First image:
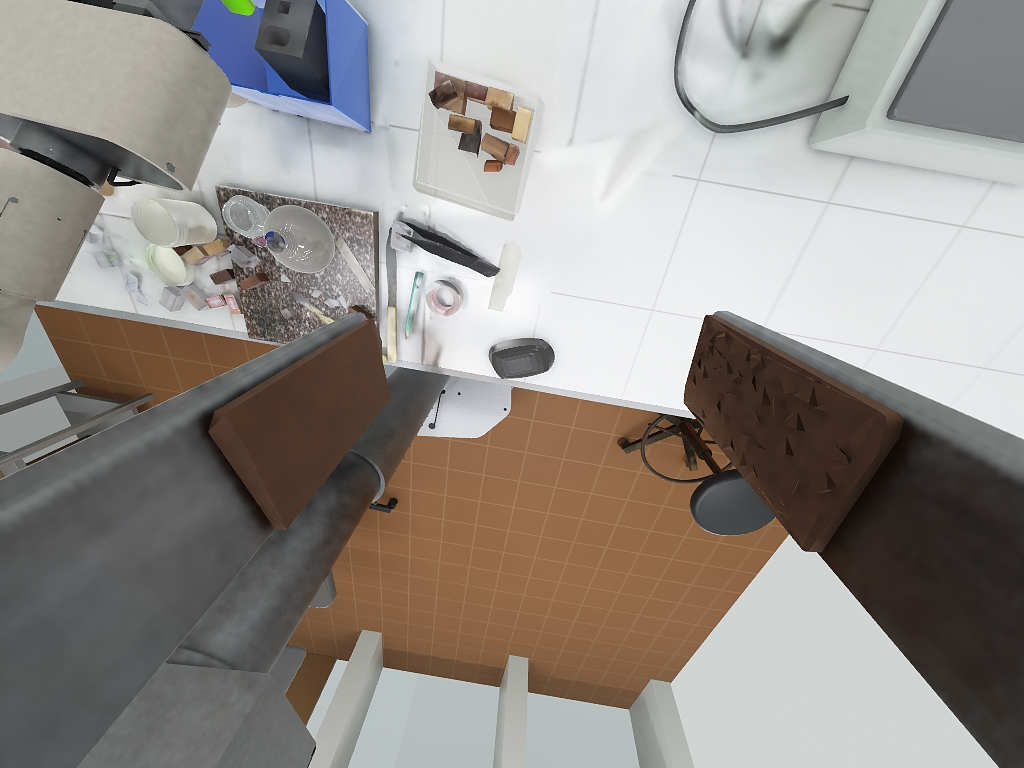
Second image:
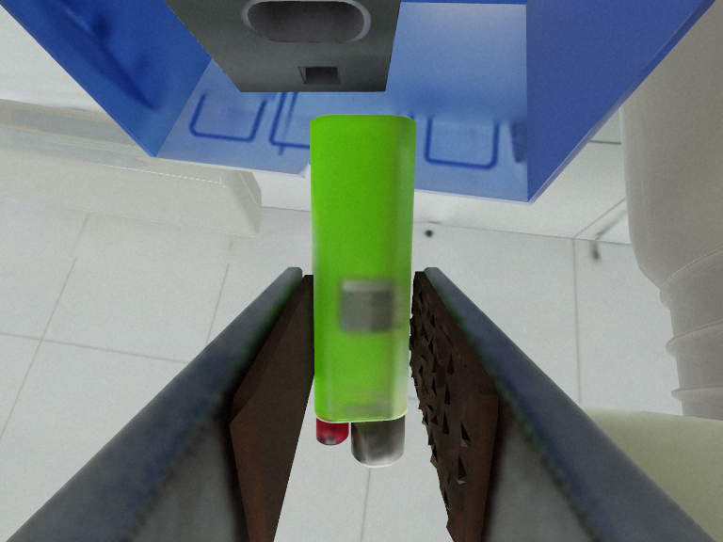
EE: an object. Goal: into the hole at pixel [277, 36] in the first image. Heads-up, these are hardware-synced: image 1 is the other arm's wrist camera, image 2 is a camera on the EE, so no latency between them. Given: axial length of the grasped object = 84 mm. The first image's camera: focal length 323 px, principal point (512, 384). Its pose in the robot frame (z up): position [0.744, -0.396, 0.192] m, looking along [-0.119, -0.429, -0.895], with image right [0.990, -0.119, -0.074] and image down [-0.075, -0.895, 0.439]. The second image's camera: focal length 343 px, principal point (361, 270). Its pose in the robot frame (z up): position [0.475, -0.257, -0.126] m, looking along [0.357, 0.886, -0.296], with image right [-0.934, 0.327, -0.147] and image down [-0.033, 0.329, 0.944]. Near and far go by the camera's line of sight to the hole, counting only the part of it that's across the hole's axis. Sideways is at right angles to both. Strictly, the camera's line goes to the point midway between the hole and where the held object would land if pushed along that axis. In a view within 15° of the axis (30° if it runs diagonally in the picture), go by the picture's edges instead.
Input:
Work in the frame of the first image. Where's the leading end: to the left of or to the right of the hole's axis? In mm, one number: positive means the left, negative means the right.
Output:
7.5
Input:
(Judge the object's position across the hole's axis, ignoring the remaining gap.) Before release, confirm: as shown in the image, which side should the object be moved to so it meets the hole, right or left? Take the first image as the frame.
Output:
Right
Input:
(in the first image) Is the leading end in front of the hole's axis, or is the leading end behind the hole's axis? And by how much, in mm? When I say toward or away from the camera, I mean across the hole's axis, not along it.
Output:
10.4 mm behind
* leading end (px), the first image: (243, 8)
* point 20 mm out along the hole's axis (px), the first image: (258, 12)
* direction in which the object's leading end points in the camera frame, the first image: [0.11, -0.02, 0.99]
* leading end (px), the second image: (363, 118)
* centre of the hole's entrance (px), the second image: (307, 23)
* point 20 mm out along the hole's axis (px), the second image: (309, 113)
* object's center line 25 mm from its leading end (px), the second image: (362, 225)
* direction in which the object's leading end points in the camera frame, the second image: [0.00, -0.99, -0.11]
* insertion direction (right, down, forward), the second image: [0.00, -0.99, -0.10]
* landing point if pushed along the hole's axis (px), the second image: (362, 21)
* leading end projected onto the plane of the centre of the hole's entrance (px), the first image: (265, 34)
